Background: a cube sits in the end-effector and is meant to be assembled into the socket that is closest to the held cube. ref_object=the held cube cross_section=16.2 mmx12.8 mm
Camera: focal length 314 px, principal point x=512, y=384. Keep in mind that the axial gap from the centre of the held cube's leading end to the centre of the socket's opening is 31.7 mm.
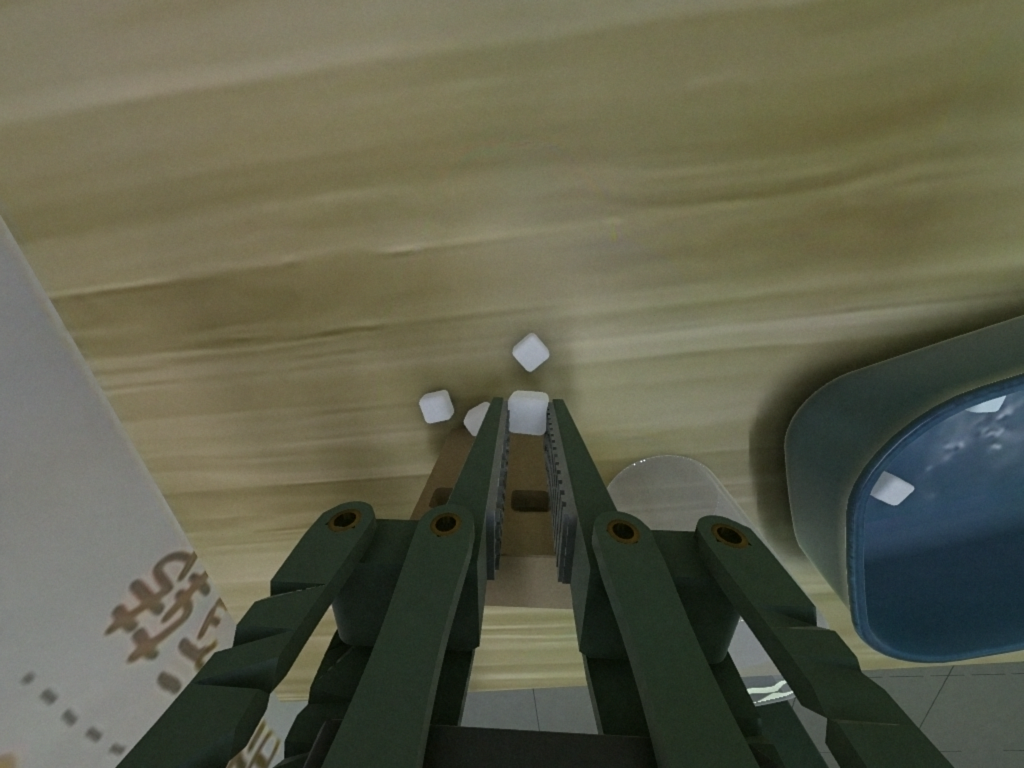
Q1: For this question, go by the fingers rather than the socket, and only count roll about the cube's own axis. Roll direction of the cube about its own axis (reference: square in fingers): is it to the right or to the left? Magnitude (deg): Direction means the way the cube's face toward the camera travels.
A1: 9° left
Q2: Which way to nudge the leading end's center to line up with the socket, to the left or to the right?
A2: Right
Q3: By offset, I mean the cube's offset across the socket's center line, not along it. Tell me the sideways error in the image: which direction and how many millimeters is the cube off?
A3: Left, 2 mm
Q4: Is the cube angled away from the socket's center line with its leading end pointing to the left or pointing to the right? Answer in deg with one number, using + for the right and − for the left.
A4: 0
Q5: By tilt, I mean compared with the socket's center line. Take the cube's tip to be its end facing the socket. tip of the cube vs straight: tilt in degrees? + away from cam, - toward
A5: -4°
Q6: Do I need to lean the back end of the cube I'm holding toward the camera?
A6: Yes.
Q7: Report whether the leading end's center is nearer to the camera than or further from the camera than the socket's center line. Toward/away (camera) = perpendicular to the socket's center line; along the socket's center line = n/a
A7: Further
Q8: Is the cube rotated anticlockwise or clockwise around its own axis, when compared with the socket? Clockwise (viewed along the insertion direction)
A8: Clockwise
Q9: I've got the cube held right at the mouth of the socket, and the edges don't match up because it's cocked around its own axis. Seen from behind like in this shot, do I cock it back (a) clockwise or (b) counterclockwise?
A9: b
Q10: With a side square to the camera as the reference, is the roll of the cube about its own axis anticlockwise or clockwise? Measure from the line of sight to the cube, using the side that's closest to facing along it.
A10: Clockwise
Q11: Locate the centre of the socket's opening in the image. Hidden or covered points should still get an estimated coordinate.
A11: x=530, y=500
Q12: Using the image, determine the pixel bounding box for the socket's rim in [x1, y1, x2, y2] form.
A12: [510, 489, 551, 512]
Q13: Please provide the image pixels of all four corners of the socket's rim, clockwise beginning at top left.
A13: x=511, y=489, x=548, y=490, x=551, y=512, x=510, y=511
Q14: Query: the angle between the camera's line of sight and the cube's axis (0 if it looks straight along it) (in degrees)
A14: 66
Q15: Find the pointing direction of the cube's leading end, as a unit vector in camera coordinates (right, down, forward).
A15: [-0.02, 0.96, 0.28]
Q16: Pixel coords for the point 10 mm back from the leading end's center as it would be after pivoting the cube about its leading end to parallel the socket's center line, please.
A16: x=528, y=408
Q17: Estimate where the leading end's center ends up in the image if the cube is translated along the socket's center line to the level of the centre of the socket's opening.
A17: x=526, y=490
